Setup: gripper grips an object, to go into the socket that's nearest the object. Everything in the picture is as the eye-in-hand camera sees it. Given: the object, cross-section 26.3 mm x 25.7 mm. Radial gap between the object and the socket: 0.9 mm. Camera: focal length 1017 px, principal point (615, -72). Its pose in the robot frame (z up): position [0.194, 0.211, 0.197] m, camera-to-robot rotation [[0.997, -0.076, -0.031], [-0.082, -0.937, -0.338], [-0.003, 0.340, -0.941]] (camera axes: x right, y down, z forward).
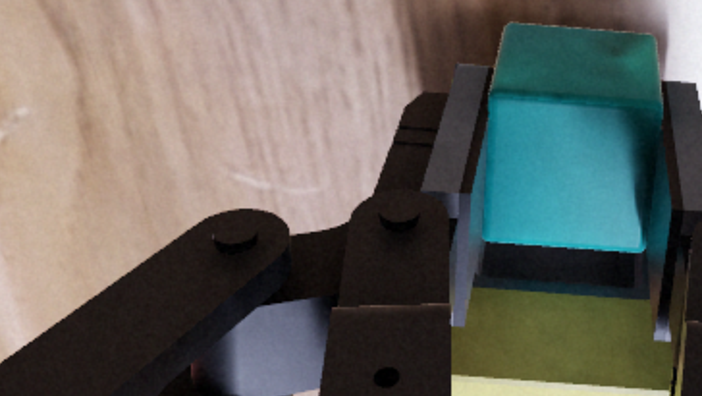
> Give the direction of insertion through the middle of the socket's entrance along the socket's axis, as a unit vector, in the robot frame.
[-0.16, -0.92, -0.36]

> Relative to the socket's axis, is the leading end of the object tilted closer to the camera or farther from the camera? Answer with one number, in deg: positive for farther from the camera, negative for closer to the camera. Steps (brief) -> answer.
If it were straight, the object would be seen about 34° from end-on
It's seen about 55° from end-on
Its back end leans 55 - 34 = 21° farther from the camera, so its leading end points closer to the camera
Answer: -21

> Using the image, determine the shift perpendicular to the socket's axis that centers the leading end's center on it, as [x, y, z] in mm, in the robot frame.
[-0.1, 1.0, -2.6]

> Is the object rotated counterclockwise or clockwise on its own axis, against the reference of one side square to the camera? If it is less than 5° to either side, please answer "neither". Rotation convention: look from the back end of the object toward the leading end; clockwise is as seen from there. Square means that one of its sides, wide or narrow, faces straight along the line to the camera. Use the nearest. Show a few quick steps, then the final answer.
Across its leading end, its midline runs from (487, 196) to (643, 208)
Square to the camera, that would run from (488, 196) to (643, 209)
So it's rolled about 1° counterclockwise
Answer: neither

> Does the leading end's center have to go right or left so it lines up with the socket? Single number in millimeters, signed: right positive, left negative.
-0.3

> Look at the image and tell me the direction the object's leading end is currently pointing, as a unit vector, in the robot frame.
[-0.17, -0.98, 0.01]

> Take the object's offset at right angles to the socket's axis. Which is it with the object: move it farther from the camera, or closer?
Move it farther from the camera, 2.8 mm.

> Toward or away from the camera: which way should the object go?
Away from the camera

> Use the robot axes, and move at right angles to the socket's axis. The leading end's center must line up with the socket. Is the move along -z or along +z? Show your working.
Move right ≈ -0.3 mm, along [0.98, -0.18, 0.00]
Move farther from the camera ≈ 2.8 mm, along [0.07, 0.35, -0.93]
z: -0.3 × 0.0 + 2.8 × -0.93 = -2.6 mm
Answer: -z
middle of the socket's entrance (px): (563, 210)
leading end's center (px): (566, 202)
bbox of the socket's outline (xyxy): [472, 140, 644, 288]
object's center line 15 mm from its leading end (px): (573, 124)
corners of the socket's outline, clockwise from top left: (493, 140), (644, 152), (642, 288), (472, 275)
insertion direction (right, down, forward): [-0.08, 0.75, 0.66]
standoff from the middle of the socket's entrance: 6.6 mm
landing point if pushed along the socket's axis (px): (564, 224)
